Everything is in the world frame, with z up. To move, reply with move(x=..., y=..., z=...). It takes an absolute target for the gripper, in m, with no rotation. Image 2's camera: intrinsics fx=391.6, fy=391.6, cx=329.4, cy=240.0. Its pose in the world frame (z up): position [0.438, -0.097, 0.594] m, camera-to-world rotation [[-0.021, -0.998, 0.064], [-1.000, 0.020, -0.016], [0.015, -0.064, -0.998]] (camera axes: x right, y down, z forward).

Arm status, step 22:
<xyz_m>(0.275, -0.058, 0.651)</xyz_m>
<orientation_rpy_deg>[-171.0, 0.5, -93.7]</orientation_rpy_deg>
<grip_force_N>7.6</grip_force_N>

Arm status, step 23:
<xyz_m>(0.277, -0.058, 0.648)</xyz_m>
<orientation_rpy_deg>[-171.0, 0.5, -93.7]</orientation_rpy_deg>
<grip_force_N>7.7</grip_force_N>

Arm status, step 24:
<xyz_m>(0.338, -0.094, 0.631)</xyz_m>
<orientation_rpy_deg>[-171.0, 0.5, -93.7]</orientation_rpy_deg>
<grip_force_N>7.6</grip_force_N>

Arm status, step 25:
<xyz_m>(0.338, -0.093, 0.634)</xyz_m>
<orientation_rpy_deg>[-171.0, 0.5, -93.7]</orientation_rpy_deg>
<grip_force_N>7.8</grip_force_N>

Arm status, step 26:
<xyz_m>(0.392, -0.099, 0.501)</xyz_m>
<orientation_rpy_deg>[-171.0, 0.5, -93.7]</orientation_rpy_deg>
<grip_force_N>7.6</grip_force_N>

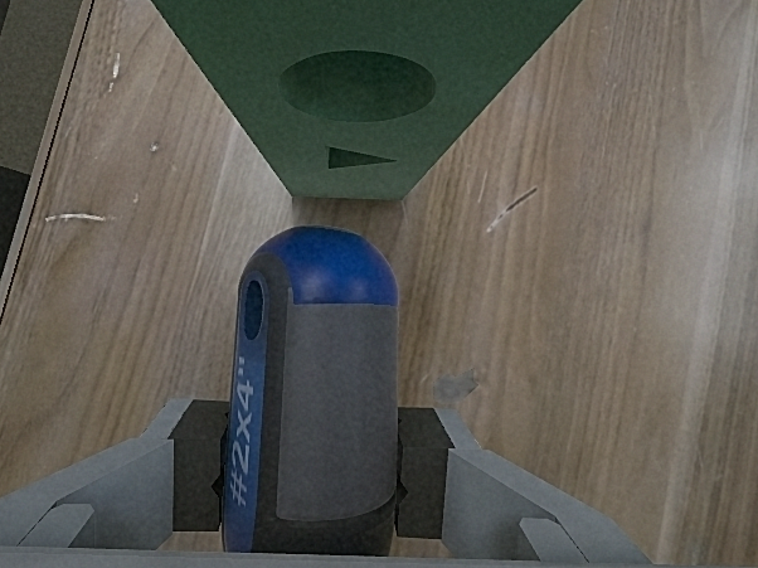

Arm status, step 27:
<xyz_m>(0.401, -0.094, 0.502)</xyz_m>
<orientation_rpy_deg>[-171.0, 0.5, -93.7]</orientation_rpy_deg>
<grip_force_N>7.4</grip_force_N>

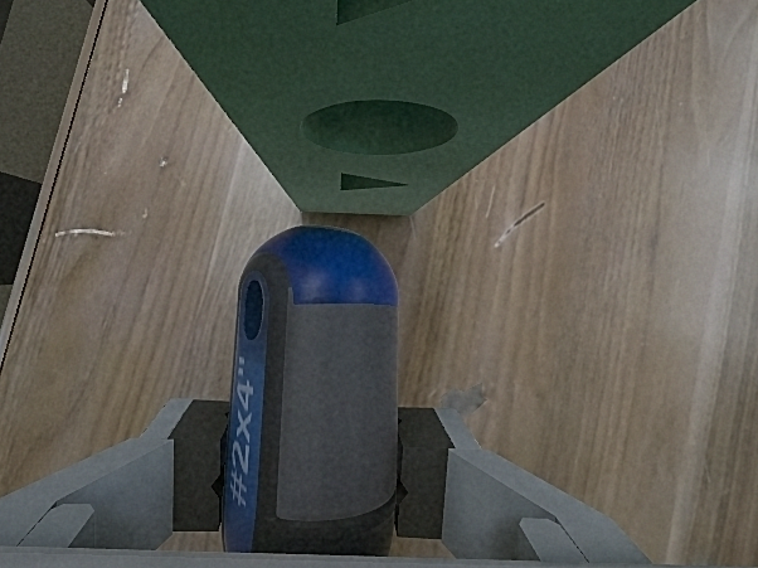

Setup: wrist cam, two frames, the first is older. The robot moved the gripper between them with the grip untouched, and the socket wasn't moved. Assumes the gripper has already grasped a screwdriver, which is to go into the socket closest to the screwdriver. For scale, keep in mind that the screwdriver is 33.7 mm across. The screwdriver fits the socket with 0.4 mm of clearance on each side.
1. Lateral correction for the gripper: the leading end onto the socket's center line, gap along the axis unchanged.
move(x=0.400, y=-0.105, z=0.502)

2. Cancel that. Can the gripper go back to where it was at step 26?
move(x=0.392, y=-0.099, z=0.501)
